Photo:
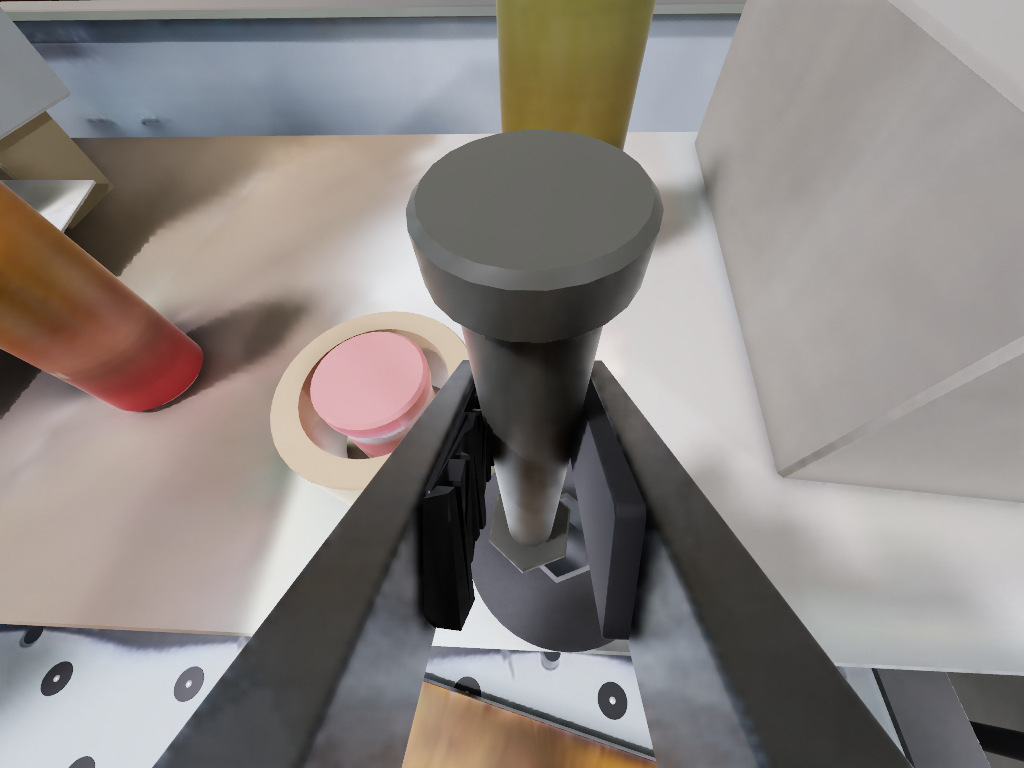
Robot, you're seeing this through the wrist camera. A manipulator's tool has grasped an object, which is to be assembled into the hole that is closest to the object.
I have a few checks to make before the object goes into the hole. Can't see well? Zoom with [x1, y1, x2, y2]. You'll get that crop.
[400, 340, 690, 630]
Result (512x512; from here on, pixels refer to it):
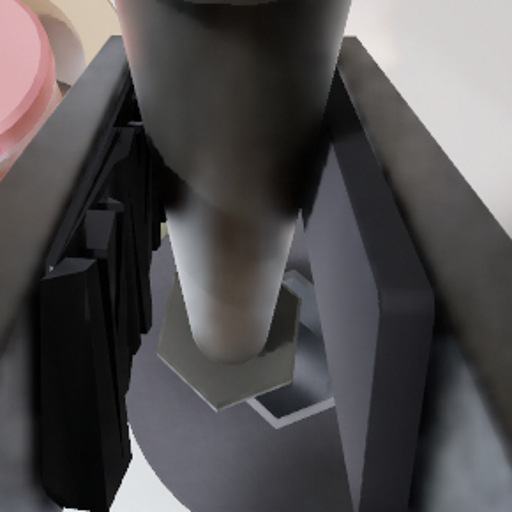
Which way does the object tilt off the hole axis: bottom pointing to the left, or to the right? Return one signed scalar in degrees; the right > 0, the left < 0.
0
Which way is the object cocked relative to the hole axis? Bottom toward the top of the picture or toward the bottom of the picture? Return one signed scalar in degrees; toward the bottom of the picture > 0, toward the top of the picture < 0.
-1
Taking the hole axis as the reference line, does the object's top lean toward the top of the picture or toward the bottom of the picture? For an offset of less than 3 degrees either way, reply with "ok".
ok
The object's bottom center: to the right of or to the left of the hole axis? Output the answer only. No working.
left
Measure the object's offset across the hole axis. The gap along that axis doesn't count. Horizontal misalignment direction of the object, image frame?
left
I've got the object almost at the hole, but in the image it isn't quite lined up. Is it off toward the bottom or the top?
bottom
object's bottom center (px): (229, 330)
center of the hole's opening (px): (285, 344)
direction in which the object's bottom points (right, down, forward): [0.03, 0.53, 0.85]
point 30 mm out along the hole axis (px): (296, 316)
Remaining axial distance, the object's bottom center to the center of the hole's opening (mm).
Hard to tell when looking along the axis: probably 20 to 40 mm. A look from the side would settle it.
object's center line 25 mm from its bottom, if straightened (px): (231, 301)
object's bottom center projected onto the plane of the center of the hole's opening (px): (228, 353)
